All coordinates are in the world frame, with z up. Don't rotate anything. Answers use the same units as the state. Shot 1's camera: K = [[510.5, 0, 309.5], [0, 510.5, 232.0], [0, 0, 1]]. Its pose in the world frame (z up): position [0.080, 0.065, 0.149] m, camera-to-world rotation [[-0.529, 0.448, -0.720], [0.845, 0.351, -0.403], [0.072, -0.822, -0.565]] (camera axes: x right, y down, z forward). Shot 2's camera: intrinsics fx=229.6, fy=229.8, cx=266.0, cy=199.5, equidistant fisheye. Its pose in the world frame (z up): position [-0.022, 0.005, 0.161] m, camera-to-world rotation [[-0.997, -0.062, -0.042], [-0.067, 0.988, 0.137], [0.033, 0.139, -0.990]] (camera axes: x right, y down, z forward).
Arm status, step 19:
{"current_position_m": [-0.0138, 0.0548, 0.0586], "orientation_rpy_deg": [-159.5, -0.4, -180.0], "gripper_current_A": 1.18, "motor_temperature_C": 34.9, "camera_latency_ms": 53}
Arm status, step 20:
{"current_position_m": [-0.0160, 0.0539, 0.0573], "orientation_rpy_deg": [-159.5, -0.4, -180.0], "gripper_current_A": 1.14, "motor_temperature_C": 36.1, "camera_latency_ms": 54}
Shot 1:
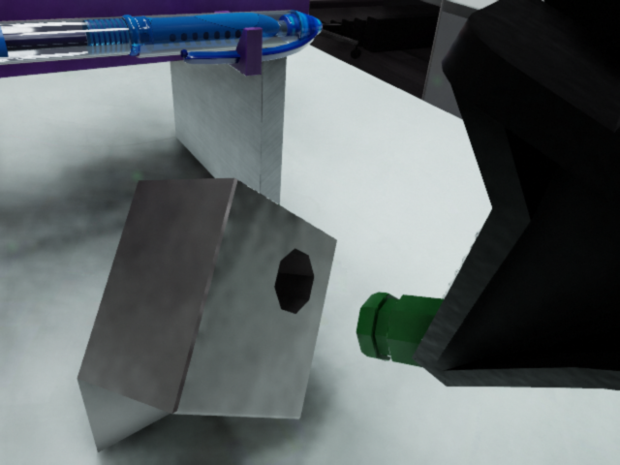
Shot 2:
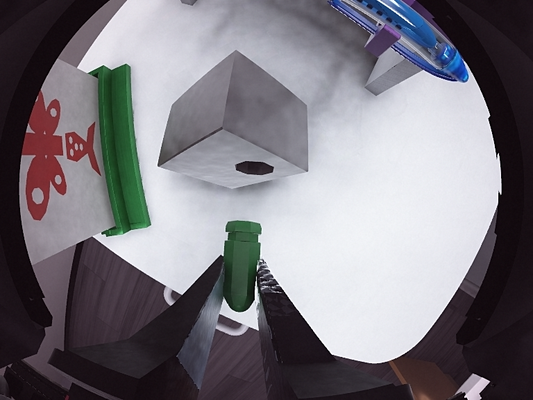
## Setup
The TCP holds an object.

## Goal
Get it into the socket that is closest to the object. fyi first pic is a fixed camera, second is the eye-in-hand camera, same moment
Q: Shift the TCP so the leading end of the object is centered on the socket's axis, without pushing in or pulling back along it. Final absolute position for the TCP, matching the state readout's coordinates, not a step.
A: [-0.0193, 0.0508, 0.0656]
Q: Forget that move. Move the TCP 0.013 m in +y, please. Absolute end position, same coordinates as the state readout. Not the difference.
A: [-0.0160, 0.0669, 0.0573]
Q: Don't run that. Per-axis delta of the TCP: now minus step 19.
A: [-0.0022, -0.0009, -0.0013]
